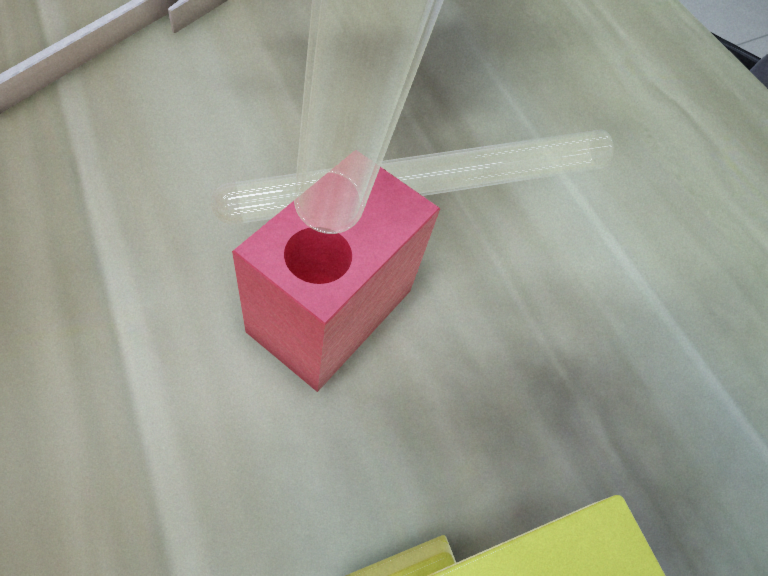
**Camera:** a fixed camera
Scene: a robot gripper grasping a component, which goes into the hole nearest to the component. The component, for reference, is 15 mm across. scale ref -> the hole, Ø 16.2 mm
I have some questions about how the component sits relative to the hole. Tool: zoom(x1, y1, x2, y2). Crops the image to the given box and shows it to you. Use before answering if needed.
zoom(100, 0, 500, 400)
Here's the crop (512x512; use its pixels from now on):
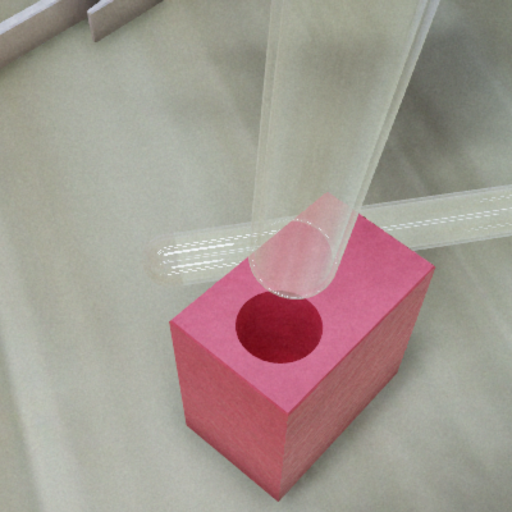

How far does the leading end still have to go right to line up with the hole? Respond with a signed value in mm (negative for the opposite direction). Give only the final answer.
-2

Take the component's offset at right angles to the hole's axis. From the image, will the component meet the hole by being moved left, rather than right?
Yes

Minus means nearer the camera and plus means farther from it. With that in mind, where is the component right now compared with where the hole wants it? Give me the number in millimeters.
+2 mm

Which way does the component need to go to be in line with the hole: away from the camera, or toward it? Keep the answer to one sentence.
It needs to go toward the camera.

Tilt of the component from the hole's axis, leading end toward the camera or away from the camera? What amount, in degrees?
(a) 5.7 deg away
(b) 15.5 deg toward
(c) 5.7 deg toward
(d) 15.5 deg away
d
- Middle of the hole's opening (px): (279, 325)
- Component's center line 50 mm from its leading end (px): (338, 65)
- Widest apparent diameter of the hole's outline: 87 px
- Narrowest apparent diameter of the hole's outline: 72 px
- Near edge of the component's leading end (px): (289, 299)
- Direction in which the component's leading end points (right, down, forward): [-0.18, 0.24, 0.95]
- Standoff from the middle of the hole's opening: 18 mm
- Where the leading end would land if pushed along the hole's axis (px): (288, 318)
